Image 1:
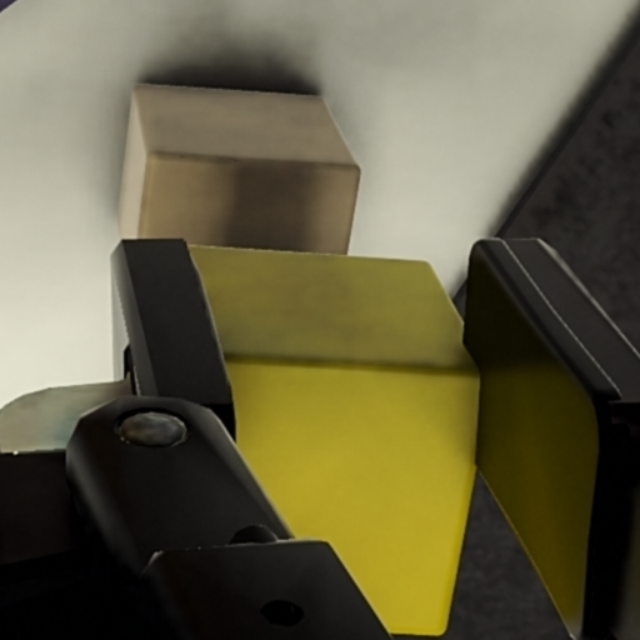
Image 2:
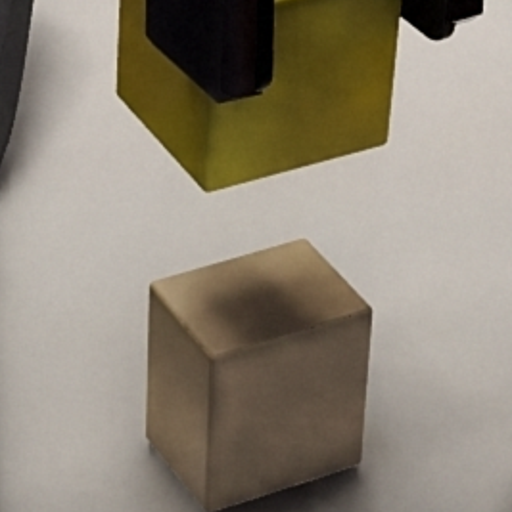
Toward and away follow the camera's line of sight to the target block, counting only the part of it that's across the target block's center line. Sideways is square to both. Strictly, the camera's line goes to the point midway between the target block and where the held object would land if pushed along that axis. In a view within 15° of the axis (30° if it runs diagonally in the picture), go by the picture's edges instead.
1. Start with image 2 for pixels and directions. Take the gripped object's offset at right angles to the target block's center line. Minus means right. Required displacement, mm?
-2 mm
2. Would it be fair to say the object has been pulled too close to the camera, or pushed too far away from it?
pushed
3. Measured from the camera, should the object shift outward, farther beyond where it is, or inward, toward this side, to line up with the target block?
Inward
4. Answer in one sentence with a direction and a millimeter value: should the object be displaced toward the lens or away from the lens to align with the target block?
It should be displaced 3 mm toward the lens.
